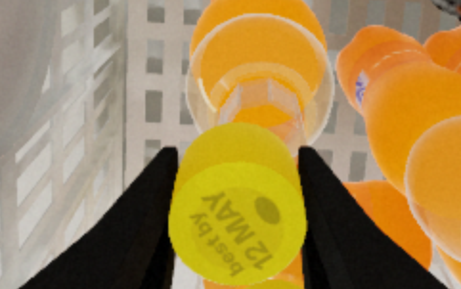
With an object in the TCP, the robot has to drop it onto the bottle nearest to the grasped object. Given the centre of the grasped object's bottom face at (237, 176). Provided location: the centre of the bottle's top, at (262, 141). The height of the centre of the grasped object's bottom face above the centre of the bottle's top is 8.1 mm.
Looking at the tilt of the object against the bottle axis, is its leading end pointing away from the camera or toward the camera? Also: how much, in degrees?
0°
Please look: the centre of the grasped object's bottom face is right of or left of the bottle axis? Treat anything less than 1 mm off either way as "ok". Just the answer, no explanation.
Left
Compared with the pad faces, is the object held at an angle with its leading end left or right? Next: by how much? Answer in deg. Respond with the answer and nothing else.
Left, 1°
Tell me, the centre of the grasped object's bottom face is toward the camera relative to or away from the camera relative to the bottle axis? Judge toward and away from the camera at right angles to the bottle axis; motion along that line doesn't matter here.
Away
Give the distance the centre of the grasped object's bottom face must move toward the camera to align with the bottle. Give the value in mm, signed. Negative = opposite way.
+4.9
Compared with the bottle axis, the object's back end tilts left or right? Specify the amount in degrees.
Right, 2°
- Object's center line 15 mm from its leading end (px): (237, 217)
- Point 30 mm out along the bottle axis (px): (266, 217)
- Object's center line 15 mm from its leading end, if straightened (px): (235, 217)
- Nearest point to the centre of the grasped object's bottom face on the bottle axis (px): (263, 157)
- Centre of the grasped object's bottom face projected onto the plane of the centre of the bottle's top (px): (238, 159)
